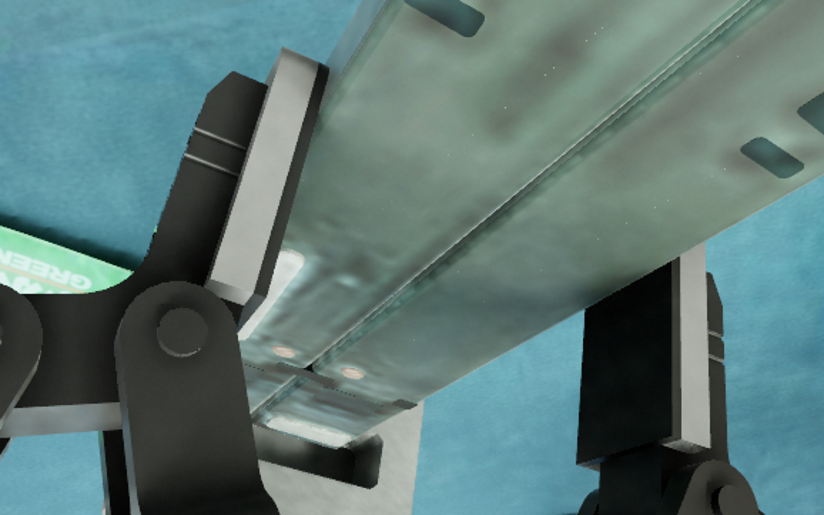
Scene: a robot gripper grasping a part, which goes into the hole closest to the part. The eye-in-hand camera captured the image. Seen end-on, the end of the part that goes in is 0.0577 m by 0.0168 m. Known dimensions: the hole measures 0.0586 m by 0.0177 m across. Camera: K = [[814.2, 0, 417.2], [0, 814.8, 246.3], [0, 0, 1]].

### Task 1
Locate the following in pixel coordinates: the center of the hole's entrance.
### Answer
[293, 438]
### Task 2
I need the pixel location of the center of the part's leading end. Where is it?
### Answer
[250, 399]
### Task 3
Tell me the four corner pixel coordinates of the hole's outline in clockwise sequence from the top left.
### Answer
[206, 383], [384, 435], [376, 491], [190, 441]
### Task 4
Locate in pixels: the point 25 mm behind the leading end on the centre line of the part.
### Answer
[276, 376]
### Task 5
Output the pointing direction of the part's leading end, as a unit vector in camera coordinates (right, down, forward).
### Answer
[-0.44, 0.39, 0.81]
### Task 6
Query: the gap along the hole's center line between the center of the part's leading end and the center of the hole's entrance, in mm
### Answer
7 mm
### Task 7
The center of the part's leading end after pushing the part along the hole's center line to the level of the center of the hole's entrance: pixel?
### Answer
[242, 406]
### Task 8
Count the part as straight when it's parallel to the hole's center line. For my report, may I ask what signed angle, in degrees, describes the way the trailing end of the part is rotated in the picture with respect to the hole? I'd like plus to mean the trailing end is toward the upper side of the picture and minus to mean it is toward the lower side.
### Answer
-3°
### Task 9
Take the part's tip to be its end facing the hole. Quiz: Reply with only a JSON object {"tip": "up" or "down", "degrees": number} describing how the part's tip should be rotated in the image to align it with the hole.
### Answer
{"tip": "down", "degrees": 3}
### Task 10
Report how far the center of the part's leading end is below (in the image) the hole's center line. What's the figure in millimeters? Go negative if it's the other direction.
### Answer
-7
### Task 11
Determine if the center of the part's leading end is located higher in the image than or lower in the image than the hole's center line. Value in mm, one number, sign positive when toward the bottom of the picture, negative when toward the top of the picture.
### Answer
-7
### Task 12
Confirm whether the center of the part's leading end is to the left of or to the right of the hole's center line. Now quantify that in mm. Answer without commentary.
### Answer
Left, 17 mm
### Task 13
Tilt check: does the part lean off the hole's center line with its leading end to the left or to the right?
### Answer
Right
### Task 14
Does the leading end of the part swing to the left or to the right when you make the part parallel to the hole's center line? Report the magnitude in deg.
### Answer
Left, 2°
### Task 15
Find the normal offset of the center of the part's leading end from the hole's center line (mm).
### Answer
18 mm
